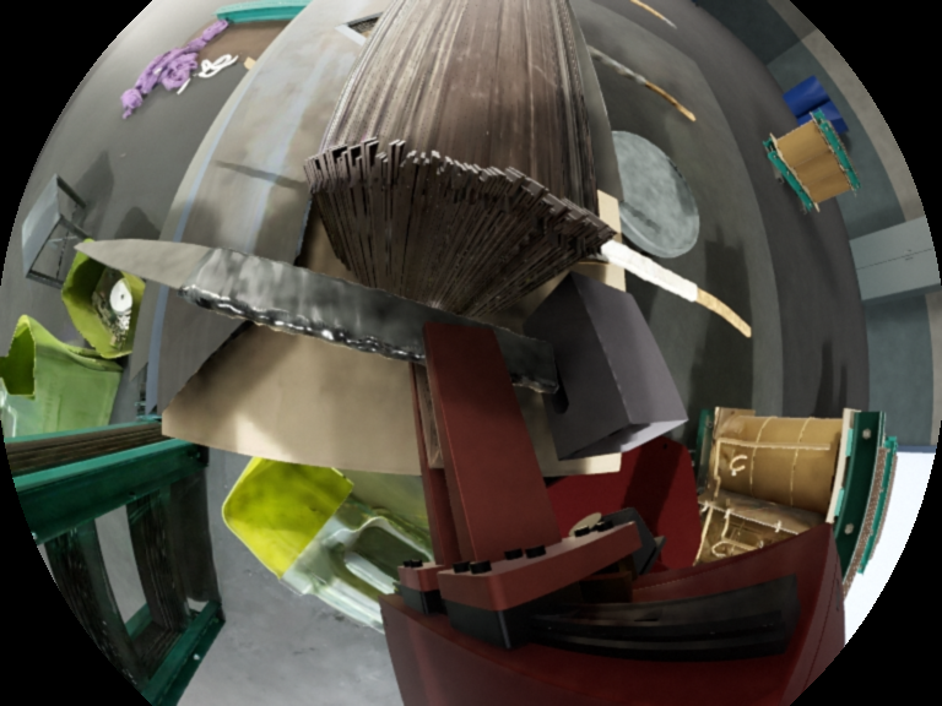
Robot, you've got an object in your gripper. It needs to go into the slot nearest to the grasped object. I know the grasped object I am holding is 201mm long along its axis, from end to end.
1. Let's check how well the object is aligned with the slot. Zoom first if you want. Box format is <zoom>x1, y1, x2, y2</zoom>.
<zoom>290, 260, 630, 600</zoom>
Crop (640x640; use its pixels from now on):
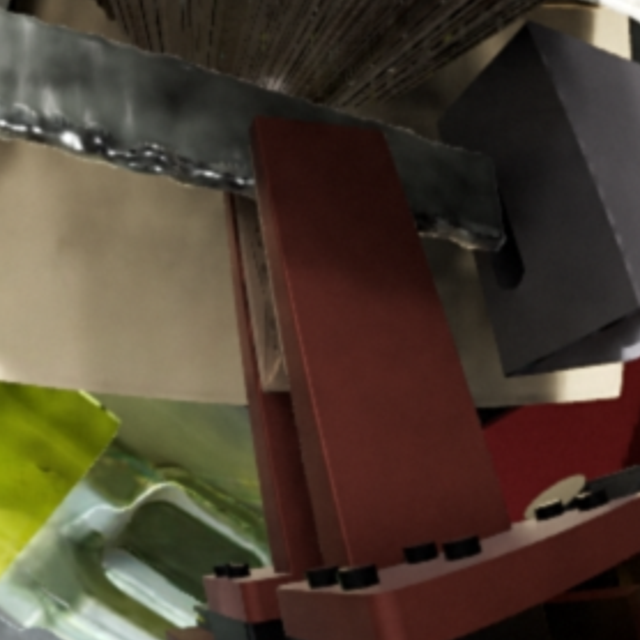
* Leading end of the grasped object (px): (495, 204)
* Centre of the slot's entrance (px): (497, 237)
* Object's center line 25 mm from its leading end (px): (386, 173)
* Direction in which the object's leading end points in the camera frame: [0.91, 0.25, 0.34]
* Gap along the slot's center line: 3.7 mm
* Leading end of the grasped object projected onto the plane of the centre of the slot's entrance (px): (508, 205)
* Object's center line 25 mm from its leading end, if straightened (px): (390, 191)
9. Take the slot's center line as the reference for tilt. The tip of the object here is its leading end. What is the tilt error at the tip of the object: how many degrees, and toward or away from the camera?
6° toward the camera
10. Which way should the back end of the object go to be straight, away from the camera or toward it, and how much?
Toward the camera, 6 degrees.
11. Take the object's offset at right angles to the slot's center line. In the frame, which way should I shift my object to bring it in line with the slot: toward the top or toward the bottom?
bottom
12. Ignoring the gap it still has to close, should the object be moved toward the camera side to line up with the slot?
No
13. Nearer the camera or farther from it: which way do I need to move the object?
Farther from it.
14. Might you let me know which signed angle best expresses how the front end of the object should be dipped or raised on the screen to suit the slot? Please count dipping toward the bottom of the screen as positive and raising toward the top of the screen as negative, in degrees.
-8°
